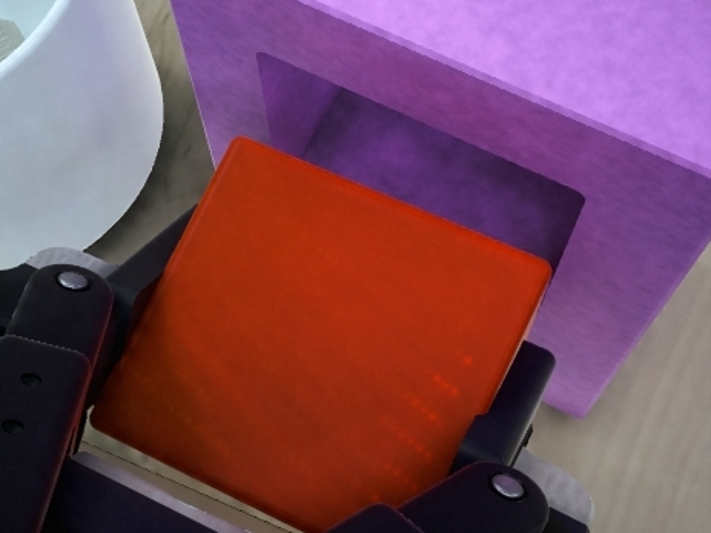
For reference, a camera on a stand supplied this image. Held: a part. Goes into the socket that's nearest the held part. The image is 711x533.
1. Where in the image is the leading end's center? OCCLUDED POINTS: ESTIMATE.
(396, 238)
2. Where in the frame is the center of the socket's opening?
(408, 193)
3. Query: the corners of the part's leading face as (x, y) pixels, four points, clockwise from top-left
(237, 126), (558, 257), (529, 332), (277, 224)
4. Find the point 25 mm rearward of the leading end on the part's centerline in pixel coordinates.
(333, 371)
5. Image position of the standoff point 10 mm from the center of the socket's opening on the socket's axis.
(380, 242)
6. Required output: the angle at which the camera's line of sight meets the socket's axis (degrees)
67.8
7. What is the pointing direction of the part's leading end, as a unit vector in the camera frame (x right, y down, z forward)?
[0.44, -0.88, 0.16]
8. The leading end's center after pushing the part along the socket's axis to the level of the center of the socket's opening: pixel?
(416, 202)
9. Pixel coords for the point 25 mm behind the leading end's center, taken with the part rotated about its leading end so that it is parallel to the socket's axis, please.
(325, 364)
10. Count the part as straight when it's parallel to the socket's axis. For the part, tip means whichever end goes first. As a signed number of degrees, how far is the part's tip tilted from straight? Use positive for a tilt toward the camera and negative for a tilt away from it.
+5.8°
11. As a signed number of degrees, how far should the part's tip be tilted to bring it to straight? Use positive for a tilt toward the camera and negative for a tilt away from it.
-5.8°
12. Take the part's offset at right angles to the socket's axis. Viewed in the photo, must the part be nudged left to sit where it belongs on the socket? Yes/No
Yes
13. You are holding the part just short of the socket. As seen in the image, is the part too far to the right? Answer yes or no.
Yes
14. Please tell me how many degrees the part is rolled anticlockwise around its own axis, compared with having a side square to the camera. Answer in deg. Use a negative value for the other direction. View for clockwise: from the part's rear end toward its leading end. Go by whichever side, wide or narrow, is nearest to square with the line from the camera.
+8.2
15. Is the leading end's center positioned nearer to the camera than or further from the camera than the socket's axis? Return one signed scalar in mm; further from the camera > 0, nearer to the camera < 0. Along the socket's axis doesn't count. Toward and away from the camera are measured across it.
+2
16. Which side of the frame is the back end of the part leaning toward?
Right
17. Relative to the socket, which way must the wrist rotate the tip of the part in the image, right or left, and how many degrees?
Right, 3.8 degrees
